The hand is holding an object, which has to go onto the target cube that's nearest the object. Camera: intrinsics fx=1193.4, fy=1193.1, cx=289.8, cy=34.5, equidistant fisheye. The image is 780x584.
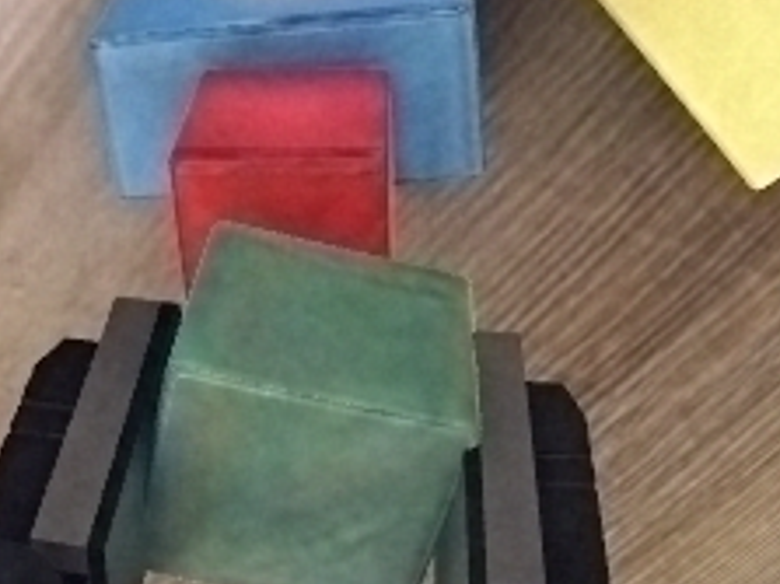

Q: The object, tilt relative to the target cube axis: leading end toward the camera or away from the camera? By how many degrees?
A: 1 degree away

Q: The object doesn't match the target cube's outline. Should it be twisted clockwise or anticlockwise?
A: anticlockwise

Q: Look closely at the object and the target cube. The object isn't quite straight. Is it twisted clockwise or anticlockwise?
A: clockwise

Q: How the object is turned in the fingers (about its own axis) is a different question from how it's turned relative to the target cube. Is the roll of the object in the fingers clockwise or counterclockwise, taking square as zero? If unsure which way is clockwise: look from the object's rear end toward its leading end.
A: clockwise

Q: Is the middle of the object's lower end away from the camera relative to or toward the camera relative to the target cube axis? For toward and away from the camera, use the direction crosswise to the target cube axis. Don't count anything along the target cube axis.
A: toward

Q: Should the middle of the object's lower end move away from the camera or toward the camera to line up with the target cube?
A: away
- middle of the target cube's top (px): [282, 251]
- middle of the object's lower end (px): [317, 346]
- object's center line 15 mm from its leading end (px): [307, 426]
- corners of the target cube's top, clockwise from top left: [166, 159], [390, 159], [391, 335], [184, 332]
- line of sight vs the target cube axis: 33 degrees
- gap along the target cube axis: 23.2 mm
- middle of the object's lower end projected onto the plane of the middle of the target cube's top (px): [327, 243]
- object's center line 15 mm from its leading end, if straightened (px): [309, 429]
